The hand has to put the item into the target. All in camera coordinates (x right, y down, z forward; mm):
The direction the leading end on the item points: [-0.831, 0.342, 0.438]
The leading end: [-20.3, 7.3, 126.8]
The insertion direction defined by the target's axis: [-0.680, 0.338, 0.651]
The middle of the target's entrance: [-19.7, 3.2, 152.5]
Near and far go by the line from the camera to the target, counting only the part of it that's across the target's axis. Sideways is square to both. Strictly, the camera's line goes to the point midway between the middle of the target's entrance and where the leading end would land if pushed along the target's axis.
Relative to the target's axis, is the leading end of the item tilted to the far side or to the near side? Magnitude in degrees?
Near side, 14°

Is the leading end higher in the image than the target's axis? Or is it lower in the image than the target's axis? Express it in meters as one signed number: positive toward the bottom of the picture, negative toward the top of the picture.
0.002

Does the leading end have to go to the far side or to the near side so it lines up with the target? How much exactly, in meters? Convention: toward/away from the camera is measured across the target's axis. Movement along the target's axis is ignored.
Far side, 0.021 m
